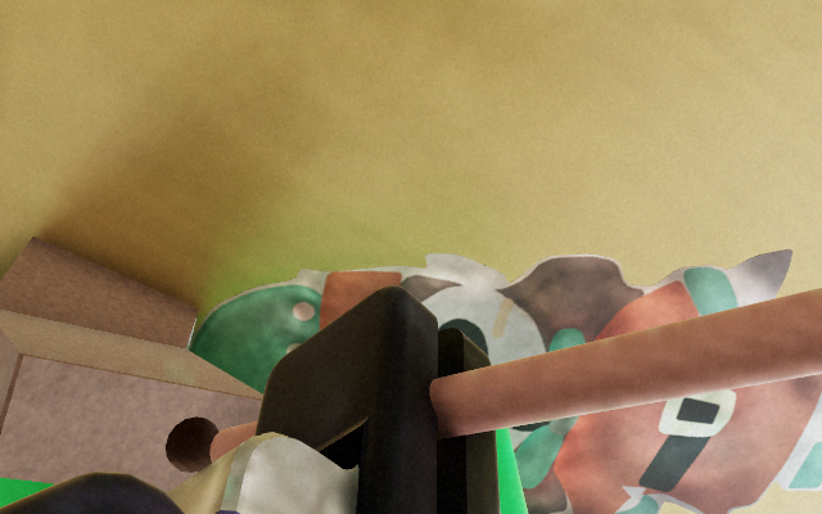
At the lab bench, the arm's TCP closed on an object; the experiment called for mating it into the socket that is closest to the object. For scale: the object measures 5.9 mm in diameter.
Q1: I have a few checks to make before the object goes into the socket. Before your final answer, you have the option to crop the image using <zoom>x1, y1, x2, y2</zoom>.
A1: <zoom>140, 344, 310, 514</zoom>
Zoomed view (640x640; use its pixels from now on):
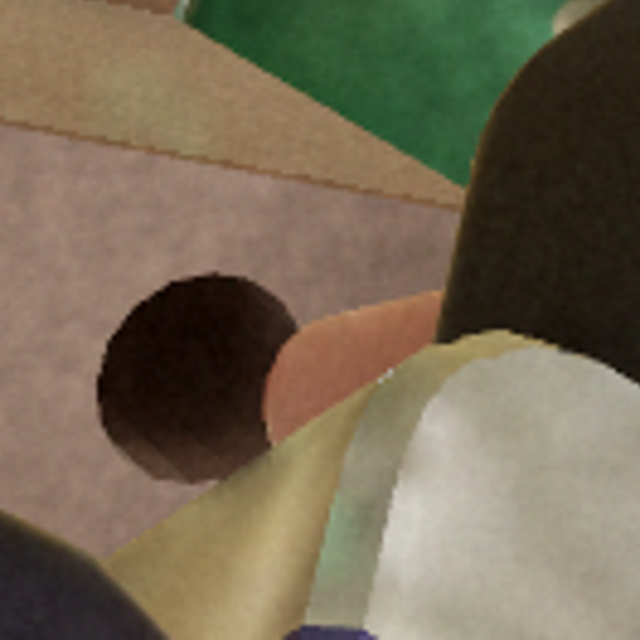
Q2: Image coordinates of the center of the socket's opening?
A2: (202, 378)
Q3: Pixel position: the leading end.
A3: (315, 408)
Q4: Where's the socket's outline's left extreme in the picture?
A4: (95, 396)
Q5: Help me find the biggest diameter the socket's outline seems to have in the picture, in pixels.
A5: 226 px
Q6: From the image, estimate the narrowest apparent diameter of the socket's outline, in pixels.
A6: 194 px
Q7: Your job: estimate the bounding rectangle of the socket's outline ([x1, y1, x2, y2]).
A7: [95, 272, 306, 484]
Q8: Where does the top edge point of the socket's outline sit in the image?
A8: (199, 273)
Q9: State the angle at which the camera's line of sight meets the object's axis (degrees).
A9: 33.1 degrees
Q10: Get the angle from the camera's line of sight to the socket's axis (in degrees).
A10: 24.1 degrees
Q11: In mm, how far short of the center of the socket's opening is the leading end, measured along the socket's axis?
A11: 11 mm
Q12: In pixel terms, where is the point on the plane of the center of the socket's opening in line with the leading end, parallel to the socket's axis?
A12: (217, 327)
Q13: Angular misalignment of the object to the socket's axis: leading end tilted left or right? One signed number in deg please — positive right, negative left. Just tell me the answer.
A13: -15.2
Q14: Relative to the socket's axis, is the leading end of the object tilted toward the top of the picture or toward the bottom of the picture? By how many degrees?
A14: down, 19.2 degrees
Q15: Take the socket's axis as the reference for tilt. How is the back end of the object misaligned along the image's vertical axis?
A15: Tilted up
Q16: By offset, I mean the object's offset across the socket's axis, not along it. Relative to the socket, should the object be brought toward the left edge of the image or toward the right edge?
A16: It should be brought toward the left edge.
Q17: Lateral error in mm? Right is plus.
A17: 1 mm
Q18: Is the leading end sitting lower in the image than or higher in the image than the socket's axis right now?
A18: higher
